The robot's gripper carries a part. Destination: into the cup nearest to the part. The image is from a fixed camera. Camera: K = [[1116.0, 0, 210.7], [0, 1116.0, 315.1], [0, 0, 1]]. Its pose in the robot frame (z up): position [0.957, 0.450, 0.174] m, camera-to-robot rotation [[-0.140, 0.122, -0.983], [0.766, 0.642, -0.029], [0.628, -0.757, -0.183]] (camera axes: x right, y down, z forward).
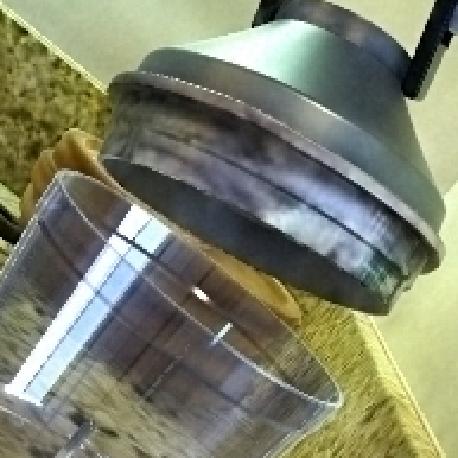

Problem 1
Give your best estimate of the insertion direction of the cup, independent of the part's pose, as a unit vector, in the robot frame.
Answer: [0.00, 0.00, -1.00]
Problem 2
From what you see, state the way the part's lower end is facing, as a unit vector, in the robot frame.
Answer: [0.24, 0.21, -0.95]
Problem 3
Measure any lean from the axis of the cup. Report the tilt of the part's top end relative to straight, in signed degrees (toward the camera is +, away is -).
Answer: -15°
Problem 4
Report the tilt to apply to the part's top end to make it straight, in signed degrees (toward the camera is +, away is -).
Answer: +15°
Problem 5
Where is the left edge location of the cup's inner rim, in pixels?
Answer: (67, 173)
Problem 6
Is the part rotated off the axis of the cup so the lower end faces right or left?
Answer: right
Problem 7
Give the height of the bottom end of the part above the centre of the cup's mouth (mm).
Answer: 22 mm
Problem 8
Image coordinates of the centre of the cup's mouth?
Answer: (203, 285)
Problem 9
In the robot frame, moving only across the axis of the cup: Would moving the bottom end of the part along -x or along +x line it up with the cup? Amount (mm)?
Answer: Unclear from this view: probably between 14 mm -x and 7 mm +x. I'd look again from closer, or from another side.
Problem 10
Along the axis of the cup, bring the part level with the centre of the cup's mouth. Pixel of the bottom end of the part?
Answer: (203, 285)
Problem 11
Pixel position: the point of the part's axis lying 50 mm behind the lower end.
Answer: (304, 121)
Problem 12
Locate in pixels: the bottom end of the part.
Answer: (241, 239)
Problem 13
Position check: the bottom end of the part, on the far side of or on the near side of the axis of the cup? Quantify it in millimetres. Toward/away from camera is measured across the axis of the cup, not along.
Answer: Can't tell exactly from this view: probably between 6 mm to the near side and 16 mm to the far side. I'd look again from closer, or from another side.
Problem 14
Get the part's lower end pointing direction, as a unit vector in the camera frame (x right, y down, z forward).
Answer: [-0.47, 0.88, -0.07]
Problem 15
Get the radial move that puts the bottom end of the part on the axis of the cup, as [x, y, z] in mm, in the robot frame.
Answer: [-0.4, 0.2, 0.0]
